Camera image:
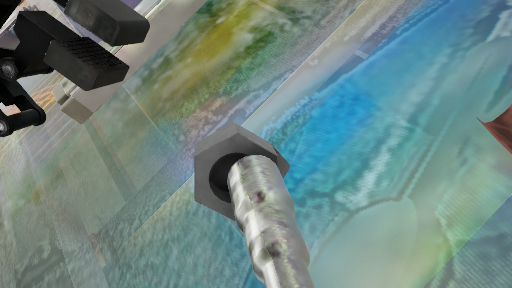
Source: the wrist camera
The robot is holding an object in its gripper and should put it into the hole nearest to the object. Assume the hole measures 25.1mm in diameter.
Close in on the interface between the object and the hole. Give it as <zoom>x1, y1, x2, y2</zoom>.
<zoom>140, 78, 350, 288</zoom>
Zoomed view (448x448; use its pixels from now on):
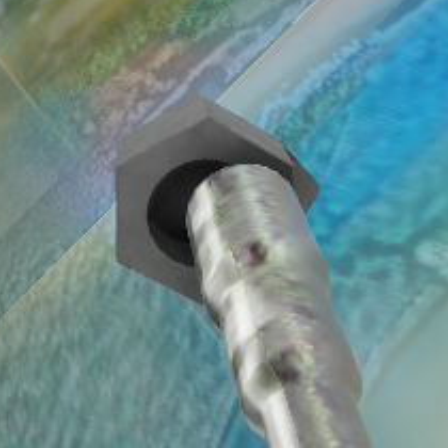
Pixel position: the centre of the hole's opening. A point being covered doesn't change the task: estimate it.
(205, 214)
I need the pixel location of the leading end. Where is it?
(241, 212)
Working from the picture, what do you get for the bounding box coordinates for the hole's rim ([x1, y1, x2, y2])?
[147, 159, 262, 267]
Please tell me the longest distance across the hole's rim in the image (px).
116 px
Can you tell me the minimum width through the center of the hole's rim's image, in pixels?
107 px
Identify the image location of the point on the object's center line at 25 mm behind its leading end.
(264, 280)
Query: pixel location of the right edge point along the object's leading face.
(296, 196)
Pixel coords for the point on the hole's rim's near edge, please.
(188, 161)
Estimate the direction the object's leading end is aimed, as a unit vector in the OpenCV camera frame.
[-0.17, -0.45, 0.88]
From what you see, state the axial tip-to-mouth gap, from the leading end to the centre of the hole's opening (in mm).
6 mm
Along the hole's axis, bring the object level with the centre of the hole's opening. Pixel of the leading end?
(238, 203)
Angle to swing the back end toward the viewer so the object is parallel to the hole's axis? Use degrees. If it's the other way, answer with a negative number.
10
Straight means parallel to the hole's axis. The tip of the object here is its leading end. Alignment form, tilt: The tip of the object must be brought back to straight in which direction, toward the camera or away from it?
The tip must be brought back 10° away from the camera.
